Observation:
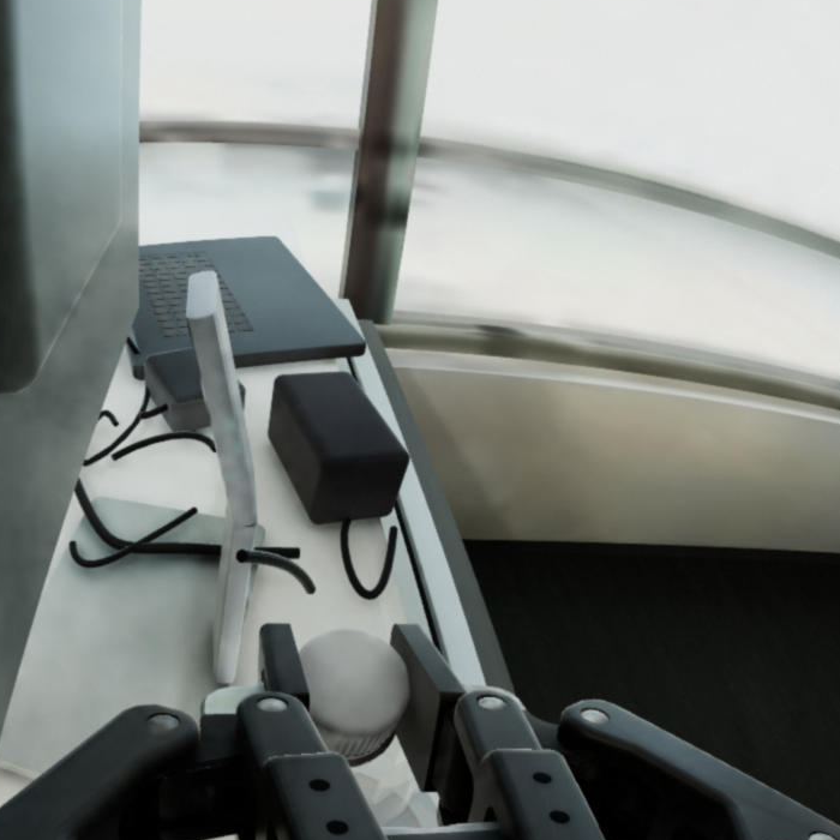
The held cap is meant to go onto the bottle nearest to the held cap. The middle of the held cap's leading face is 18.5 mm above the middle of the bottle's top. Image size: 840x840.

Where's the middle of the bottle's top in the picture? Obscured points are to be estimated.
[371, 742]

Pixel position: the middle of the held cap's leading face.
[338, 712]

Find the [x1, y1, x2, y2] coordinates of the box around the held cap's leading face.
[278, 659, 397, 768]

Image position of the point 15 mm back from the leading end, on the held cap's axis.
[351, 681]

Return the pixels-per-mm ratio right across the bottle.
4.0

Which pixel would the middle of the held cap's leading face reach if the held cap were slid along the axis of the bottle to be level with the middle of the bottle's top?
[327, 756]

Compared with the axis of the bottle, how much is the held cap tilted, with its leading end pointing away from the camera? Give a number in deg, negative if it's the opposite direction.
10

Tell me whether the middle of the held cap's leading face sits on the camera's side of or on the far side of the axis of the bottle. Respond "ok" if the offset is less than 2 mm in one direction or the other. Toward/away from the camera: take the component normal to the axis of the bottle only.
camera's side

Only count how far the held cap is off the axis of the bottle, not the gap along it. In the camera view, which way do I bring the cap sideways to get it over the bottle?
To the right

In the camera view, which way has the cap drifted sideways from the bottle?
To the left

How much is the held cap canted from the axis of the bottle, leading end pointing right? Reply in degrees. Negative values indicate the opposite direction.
-4
